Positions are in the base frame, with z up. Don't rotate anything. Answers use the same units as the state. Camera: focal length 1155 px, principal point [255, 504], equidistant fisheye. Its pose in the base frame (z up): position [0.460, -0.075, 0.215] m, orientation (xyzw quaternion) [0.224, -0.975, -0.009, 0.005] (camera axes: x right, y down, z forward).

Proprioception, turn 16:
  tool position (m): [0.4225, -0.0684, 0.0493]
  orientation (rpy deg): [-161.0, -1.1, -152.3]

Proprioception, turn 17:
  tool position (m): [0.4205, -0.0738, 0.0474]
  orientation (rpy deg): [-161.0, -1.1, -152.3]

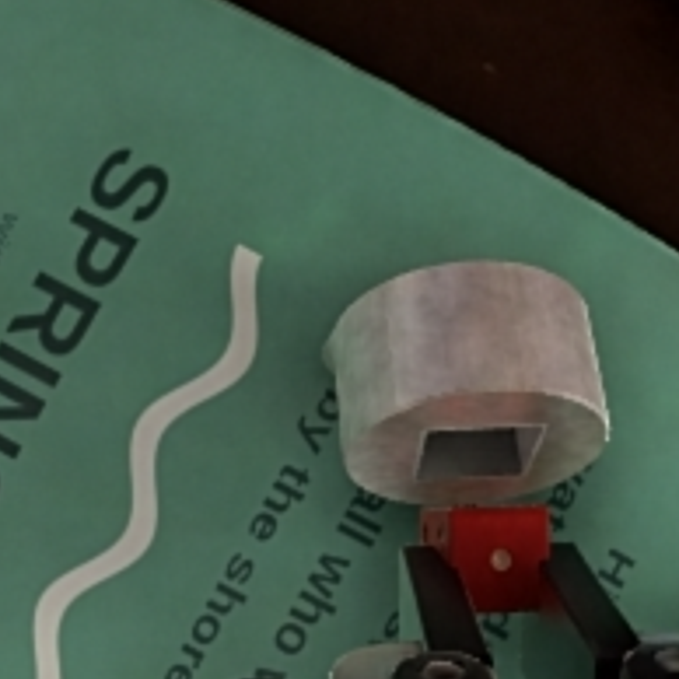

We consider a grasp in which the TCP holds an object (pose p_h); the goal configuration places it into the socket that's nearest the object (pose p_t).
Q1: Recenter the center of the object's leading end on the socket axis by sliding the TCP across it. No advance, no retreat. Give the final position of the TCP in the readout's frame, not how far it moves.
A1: [0.4237, -0.0762, 0.0555]
